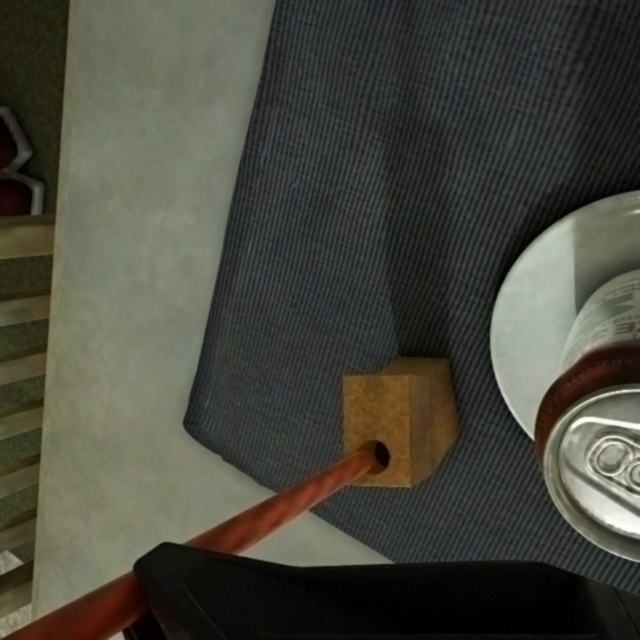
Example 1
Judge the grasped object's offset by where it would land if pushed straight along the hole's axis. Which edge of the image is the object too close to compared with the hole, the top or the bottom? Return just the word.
bottom

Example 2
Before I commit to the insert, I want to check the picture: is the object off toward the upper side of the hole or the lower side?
It's off toward the lower side in the picture.

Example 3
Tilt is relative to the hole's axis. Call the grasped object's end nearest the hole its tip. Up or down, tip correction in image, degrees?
Down 5°

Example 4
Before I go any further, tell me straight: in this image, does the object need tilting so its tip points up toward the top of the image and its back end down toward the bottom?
No

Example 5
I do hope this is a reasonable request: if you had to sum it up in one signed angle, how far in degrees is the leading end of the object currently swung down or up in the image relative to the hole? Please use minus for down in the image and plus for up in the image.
+5°

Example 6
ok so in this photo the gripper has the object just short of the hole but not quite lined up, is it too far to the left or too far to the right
too far to the left

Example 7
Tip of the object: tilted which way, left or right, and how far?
2° to the right
